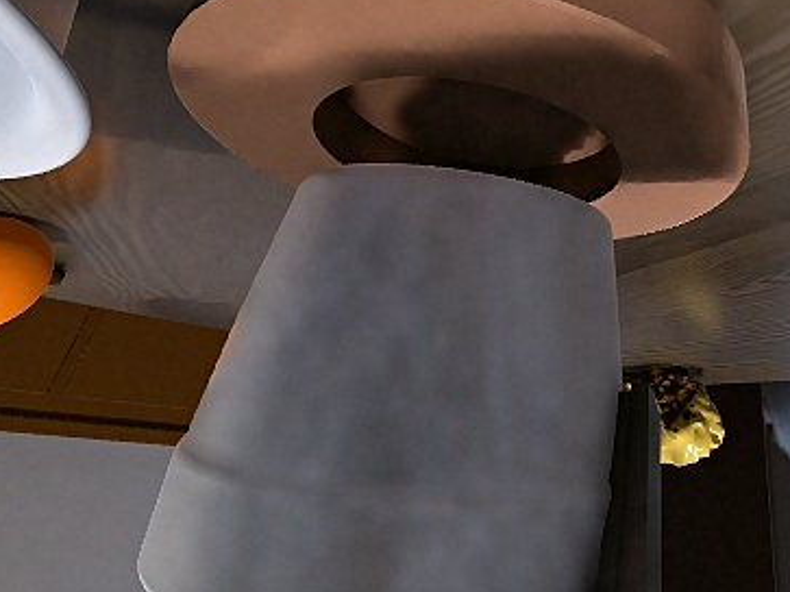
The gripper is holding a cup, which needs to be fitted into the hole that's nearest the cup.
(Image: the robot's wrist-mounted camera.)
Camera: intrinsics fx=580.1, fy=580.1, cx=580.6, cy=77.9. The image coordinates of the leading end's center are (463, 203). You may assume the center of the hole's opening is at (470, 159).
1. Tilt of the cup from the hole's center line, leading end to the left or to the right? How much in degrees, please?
Left, 1.5°

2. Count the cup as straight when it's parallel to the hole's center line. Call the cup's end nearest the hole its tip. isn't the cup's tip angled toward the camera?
yes

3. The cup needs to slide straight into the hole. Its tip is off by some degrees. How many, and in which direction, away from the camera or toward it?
8.2 degrees, toward the camera.

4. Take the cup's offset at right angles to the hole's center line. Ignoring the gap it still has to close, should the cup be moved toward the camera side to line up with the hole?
No

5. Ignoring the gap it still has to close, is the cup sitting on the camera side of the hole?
Yes
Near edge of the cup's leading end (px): (471, 167)
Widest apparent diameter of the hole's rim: 314 px
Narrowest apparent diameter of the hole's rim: 127 px
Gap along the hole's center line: 13.3 mm
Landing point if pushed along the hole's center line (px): (473, 153)
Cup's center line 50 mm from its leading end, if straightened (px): (411, 454)
